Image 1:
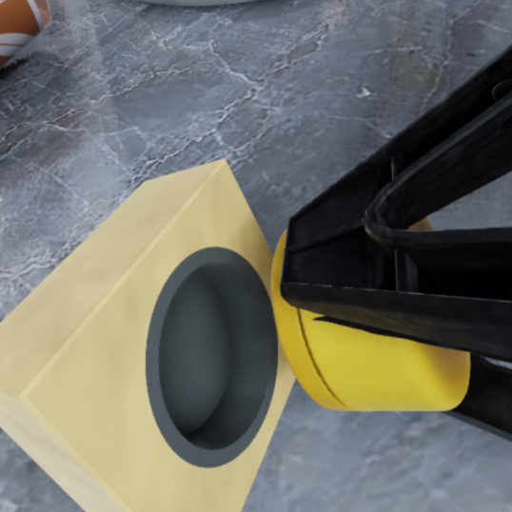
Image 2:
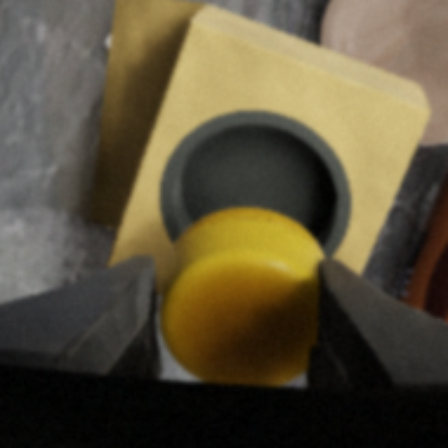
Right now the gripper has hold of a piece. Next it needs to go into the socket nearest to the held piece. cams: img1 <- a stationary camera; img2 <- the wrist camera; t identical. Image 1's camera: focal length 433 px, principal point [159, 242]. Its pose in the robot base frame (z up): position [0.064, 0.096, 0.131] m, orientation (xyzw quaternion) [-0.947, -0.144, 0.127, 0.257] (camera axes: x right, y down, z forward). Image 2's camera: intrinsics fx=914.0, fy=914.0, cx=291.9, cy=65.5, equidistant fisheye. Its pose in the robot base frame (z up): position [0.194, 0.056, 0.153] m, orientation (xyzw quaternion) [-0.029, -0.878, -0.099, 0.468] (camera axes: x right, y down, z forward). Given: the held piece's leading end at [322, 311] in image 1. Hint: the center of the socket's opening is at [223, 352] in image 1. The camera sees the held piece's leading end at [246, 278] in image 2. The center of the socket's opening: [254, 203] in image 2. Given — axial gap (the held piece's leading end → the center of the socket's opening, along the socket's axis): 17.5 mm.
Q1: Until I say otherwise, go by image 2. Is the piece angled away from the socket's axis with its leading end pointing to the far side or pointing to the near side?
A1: near side

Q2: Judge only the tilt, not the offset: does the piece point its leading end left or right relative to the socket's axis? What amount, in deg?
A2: left, 6 degrees

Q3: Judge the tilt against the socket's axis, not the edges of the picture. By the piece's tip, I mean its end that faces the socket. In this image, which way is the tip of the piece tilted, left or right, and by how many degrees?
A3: Left, 6 degrees

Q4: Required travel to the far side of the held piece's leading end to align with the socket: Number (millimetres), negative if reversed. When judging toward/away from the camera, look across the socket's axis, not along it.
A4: -8

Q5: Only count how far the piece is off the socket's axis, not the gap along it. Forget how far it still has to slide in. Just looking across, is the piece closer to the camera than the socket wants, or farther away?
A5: farther away
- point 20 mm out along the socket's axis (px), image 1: [329, 363]
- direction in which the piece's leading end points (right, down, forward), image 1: [-0.69, 0.24, 0.69]
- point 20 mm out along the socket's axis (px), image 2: [244, 241]
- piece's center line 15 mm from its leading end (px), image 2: [245, 324]
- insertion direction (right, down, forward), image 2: [0.05, -0.20, 0.98]
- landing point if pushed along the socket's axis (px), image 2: [254, 242]
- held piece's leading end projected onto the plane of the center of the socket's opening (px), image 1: [234, 309]
